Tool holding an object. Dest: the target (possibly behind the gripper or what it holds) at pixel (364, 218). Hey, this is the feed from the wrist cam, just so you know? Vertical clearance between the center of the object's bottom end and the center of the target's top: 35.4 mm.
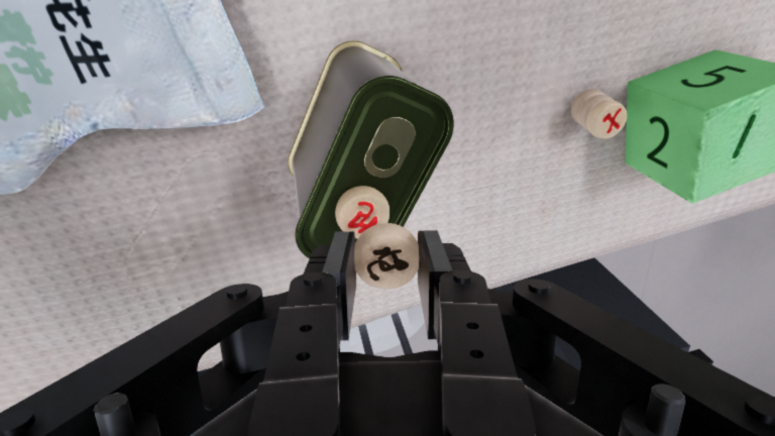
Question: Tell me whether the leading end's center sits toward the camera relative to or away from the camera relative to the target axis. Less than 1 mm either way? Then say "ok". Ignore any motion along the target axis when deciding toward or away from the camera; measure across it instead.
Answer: Toward
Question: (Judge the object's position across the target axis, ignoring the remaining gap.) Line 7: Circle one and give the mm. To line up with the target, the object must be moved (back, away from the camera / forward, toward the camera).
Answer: Back, away from the camera, 6.0 mm
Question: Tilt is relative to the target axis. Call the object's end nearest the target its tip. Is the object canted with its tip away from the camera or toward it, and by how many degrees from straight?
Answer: Tip away from the camera, 5°
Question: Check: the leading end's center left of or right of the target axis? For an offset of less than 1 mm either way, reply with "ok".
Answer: Right
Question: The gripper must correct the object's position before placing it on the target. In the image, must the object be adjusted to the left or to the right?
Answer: To the left
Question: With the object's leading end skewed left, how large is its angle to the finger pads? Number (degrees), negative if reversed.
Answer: 0
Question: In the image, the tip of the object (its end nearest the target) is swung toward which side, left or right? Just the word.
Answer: right
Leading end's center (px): (386, 248)
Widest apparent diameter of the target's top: 52 px
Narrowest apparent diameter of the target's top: 44 px
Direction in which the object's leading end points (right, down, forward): [-0.02, -0.49, 0.87]
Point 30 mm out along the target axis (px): (378, 256)
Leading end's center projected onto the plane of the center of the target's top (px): (368, 204)
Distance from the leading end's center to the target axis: 7.1 mm
